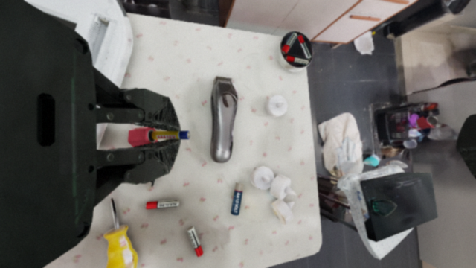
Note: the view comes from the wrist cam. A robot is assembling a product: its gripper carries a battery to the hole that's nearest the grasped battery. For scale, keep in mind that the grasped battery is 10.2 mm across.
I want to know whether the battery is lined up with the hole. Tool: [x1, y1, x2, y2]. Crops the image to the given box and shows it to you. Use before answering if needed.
[120, 90, 220, 190]
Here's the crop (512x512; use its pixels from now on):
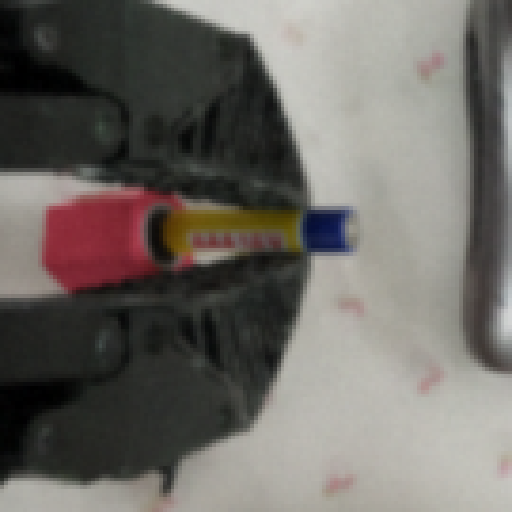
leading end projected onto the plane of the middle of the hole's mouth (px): [169, 232]
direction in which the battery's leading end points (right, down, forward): [-0.98, 0.01, 0.18]
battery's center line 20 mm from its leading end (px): [255, 231]

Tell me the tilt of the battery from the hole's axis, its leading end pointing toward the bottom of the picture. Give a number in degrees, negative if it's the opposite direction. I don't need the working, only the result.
-6

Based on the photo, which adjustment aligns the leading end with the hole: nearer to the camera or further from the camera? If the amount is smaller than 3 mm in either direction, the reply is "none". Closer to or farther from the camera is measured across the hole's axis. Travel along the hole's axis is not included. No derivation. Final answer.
none
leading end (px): [175, 231]
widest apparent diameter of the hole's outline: 56 px
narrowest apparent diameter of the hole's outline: 36 px
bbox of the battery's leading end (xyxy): [160, 209, 189, 254]
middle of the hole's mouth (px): [164, 236]
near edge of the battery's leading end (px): [160, 233]
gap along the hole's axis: 1.6 mm
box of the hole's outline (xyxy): [146, 208, 182, 263]
